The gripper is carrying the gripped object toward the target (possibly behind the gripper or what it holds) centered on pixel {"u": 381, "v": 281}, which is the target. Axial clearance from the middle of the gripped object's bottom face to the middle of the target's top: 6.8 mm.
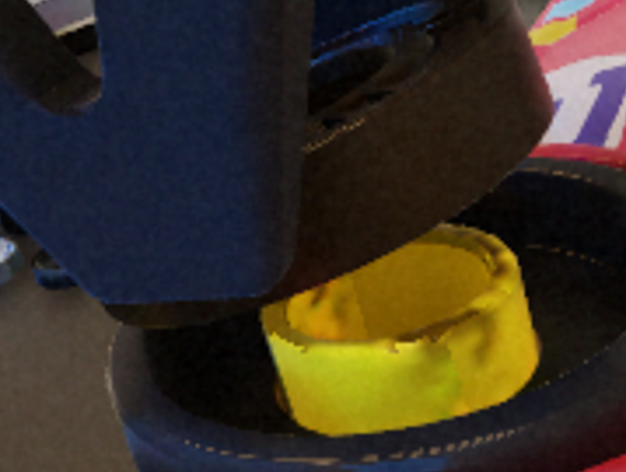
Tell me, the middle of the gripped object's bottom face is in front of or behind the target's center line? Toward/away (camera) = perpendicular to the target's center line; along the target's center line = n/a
behind
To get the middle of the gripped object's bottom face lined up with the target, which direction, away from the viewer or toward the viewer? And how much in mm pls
toward, 4.1 mm
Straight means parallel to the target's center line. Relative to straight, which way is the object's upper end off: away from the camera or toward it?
Its upper end is off away from the camera.
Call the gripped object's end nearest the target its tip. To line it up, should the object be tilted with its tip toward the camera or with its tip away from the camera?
Tilt it 6° with its tip away from the camera.
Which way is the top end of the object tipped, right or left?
It's tipped left.
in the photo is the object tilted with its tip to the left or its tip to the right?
right
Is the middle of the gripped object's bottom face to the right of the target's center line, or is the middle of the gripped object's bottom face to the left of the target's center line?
left
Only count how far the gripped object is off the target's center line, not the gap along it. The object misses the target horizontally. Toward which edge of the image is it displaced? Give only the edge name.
left
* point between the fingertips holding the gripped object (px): (299, 168)
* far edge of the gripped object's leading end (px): (304, 144)
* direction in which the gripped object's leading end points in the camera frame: [0.48, 0.85, 0.20]
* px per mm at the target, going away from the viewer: 5.9
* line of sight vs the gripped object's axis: 74 degrees
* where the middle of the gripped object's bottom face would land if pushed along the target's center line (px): (333, 270)
